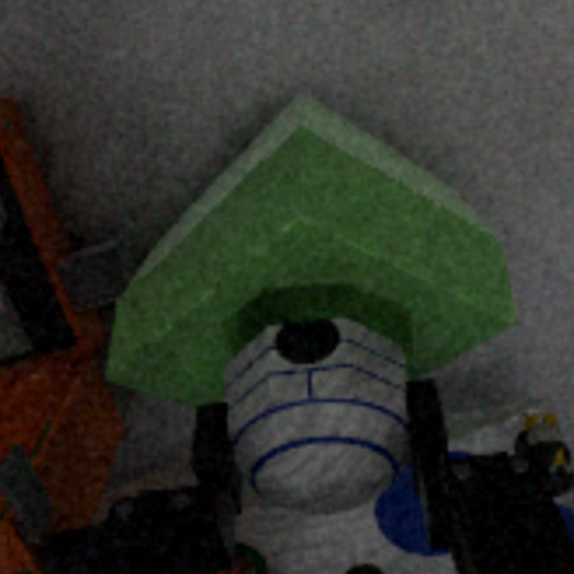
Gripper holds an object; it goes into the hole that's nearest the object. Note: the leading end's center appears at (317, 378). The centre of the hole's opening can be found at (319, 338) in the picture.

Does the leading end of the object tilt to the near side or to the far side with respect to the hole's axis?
Far side
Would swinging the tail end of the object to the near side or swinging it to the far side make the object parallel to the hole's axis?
Far side
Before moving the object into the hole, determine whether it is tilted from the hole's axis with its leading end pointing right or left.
Left
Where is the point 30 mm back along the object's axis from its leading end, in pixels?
(326, 496)
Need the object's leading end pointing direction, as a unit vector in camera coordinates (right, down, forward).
[-0.07, -0.66, 0.75]
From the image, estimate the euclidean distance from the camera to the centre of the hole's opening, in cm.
17.3 cm
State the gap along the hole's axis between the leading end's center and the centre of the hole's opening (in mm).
9 mm
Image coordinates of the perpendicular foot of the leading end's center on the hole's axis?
(320, 374)
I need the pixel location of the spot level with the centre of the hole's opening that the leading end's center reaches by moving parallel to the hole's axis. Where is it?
(316, 342)
